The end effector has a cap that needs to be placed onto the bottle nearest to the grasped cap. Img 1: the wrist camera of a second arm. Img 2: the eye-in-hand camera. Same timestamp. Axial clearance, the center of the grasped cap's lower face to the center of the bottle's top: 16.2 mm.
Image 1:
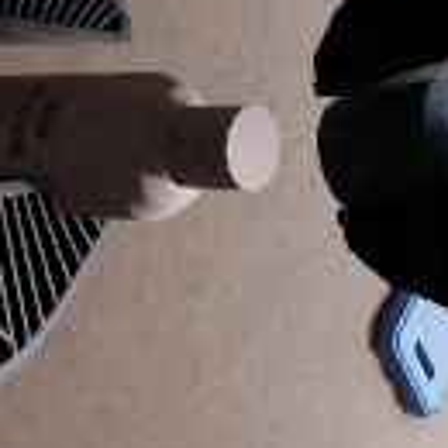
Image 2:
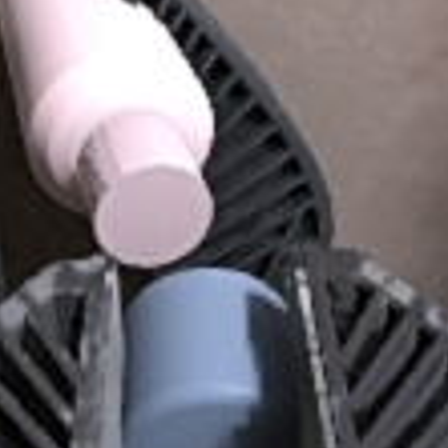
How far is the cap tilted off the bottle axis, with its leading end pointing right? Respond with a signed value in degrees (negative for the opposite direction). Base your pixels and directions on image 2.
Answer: 11.9
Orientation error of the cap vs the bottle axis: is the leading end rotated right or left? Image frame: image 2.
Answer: right
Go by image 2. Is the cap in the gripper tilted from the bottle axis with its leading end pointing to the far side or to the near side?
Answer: far side
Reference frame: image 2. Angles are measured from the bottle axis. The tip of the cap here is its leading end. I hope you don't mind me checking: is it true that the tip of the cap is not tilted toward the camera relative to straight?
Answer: Yes
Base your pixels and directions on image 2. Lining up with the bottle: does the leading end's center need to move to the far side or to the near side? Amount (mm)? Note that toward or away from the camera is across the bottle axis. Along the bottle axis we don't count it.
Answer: 2 mm to the near side
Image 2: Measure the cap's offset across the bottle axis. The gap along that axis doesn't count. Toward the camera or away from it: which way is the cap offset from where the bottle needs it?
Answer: Away
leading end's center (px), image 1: (348, 156)
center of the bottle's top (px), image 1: (254, 147)
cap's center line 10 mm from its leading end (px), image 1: (415, 139)
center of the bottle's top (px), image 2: (154, 217)
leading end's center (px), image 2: (206, 336)
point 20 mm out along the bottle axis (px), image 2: (208, 351)
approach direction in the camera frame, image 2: [-0.26, -0.66, 0.71]
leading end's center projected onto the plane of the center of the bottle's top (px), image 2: (164, 231)
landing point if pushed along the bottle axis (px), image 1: (245, 155)
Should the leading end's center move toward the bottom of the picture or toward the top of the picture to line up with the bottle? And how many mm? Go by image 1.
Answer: 1 mm up
